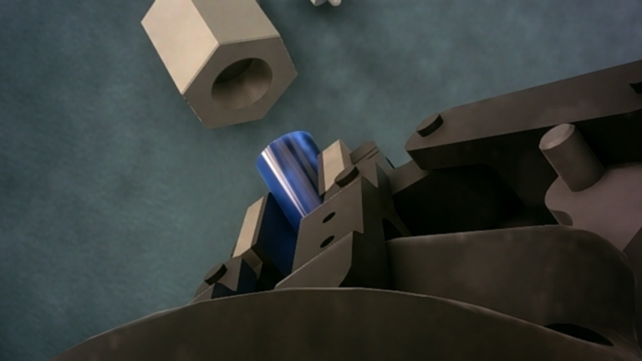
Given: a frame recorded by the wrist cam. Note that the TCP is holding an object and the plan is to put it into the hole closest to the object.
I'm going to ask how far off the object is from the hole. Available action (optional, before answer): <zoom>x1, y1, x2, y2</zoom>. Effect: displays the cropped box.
<zoom>100, 0, 370, 270</zoom>
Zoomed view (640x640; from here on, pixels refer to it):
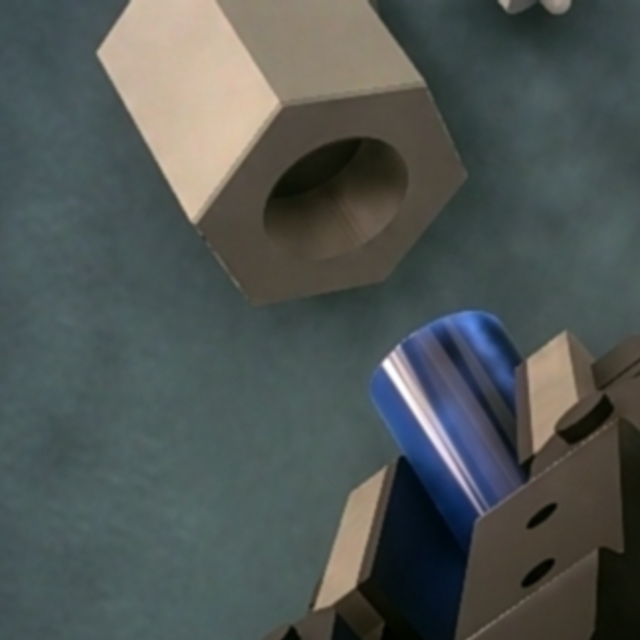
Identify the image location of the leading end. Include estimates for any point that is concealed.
(436, 360)
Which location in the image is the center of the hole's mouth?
(336, 200)
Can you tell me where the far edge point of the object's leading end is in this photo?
(454, 390)
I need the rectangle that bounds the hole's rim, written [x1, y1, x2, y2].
[263, 137, 407, 260]
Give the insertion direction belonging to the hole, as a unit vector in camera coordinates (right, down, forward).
[-0.46, -0.71, 0.53]
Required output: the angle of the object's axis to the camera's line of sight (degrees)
61
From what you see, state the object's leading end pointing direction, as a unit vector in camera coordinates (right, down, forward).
[-0.49, -0.76, 0.42]
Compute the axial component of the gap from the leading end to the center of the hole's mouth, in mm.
31
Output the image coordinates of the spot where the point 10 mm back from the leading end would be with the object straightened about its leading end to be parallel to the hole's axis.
(477, 426)
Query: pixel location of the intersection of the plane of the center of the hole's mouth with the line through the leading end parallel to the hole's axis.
(319, 177)
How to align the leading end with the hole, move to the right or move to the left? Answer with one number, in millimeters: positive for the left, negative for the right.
0
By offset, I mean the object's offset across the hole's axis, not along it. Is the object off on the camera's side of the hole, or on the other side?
the camera's side
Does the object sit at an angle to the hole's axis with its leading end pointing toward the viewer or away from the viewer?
toward
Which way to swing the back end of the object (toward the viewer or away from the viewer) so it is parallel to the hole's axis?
toward
